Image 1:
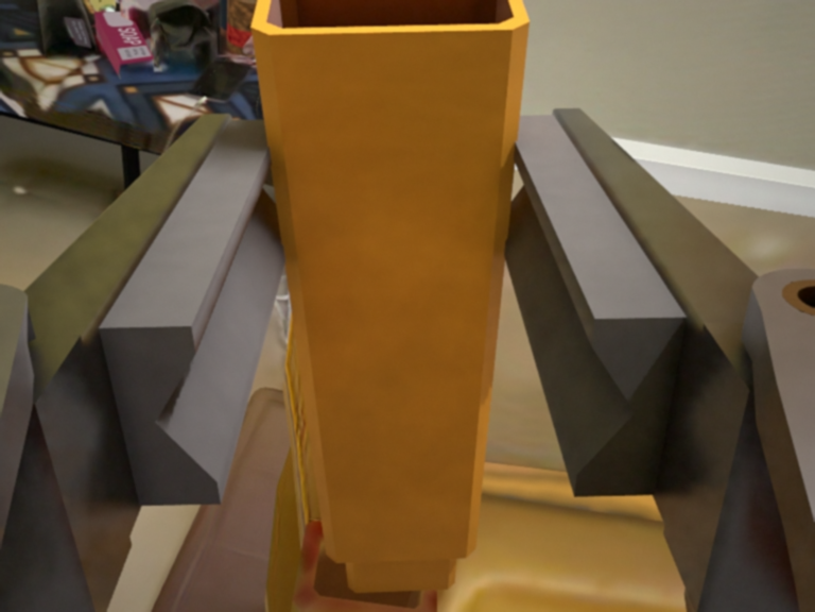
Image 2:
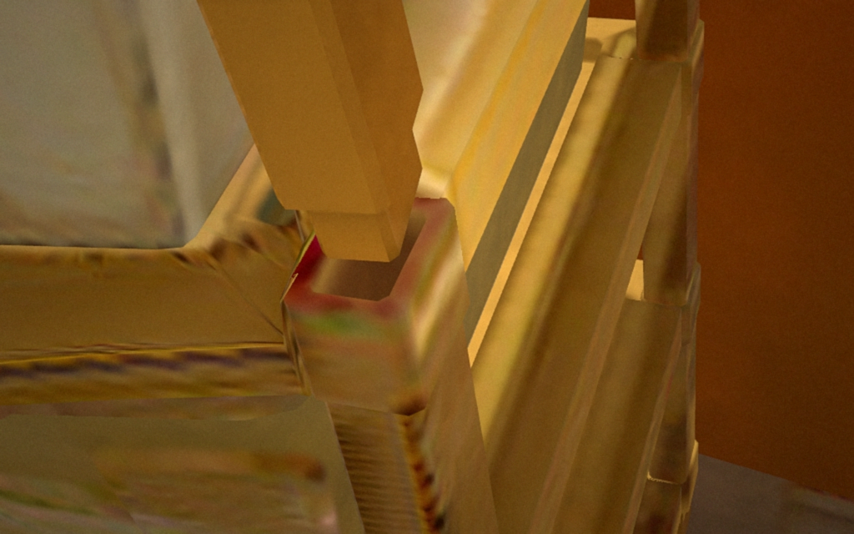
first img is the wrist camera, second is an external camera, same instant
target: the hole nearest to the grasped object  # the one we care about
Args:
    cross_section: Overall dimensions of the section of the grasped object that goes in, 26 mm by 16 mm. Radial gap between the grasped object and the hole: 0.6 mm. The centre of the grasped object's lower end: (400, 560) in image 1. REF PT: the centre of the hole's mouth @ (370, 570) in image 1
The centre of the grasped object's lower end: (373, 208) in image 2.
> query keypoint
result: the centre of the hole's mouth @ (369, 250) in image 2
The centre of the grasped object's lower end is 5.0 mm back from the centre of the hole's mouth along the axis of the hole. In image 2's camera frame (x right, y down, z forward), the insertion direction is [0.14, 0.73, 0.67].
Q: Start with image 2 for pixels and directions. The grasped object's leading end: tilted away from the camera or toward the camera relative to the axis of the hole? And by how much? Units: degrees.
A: away, 9 deg

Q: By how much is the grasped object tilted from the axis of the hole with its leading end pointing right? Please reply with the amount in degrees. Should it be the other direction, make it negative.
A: 4

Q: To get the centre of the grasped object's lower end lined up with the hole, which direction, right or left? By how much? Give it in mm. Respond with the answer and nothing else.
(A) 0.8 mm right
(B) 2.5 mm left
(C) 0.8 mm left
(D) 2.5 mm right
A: B

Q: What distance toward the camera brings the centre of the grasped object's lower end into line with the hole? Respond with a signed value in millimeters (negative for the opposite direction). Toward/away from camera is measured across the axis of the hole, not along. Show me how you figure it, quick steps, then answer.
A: Image 2: leading end at (373, 208), hole at (369, 250)
Image 1: leading end at (400, 560), hole at (370, 570)
Let g be the gap along the axis, d the offset away from image 2's camera, and s the offset to the right in image 2
s ≈ 2.5 mm
In image 2 it looks 8.0 mm out along the axis: 0.75 g + 0.66 d = 8.0
In image 1 it looks 6.7 mm across the axis (right is positive): 0.8 d + 0.6 s = 6.7
Solving: g = 4.9 mm, d = 6.5 mm
So: 6.5

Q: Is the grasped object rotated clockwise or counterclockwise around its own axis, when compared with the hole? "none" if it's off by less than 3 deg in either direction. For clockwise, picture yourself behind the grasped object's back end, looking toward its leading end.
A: counterclockwise

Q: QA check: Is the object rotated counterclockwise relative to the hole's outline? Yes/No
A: Yes
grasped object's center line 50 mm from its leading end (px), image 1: (398, 436)
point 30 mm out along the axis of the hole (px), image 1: (388, 503)
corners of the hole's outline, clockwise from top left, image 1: (321, 533), (425, 548), (422, 610), (311, 595)
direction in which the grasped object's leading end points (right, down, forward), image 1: [0.00, 0.73, 0.68]
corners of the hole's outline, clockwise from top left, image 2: (354, 202), (431, 211), (386, 303), (304, 291)
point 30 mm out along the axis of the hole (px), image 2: (342, 130)
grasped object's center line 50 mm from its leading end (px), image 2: (313, 22)
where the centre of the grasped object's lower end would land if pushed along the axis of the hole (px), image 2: (377, 227)
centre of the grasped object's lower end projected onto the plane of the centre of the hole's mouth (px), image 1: (397, 571)
